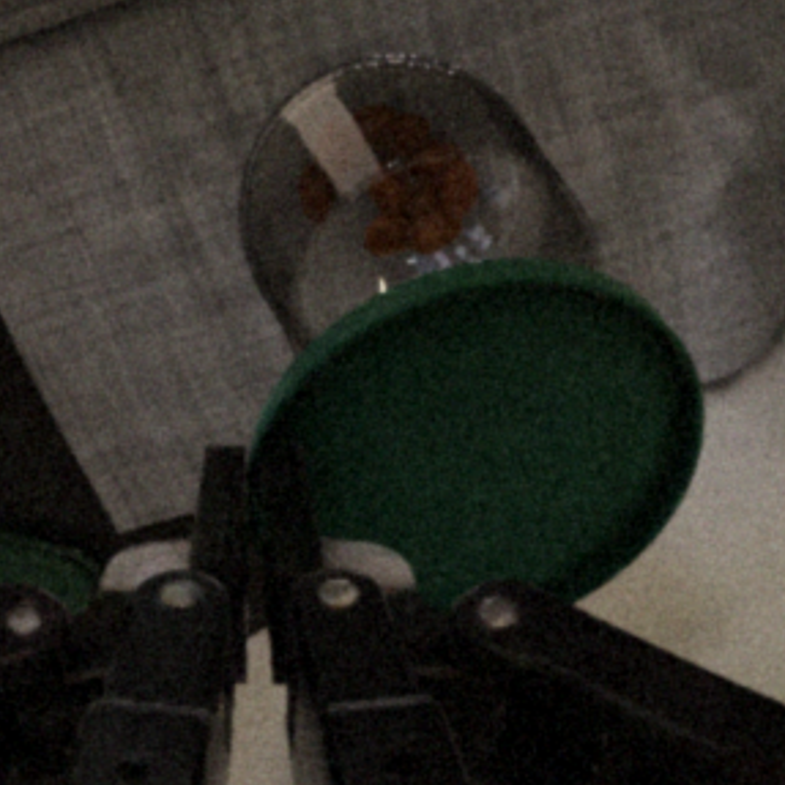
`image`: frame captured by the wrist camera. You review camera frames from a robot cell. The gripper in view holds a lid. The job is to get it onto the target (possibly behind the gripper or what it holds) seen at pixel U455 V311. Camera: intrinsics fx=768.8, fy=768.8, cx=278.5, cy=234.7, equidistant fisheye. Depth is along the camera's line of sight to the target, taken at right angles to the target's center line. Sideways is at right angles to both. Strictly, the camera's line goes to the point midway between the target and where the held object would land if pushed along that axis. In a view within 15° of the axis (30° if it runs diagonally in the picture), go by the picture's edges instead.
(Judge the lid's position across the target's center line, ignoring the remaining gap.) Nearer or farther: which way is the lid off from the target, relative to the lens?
Farther

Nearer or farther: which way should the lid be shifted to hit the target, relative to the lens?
Nearer

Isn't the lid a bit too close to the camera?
No

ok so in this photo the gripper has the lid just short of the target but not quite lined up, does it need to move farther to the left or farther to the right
farther to the right

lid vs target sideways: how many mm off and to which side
10 mm, left

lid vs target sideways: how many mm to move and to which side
10 mm, right

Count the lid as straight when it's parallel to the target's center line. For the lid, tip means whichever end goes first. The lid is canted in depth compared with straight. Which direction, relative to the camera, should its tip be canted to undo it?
Away from the camera

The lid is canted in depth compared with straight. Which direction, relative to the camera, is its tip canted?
Toward the camera

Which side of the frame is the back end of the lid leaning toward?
Left

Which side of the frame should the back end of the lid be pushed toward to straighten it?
Right

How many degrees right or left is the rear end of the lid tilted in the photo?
3° left.
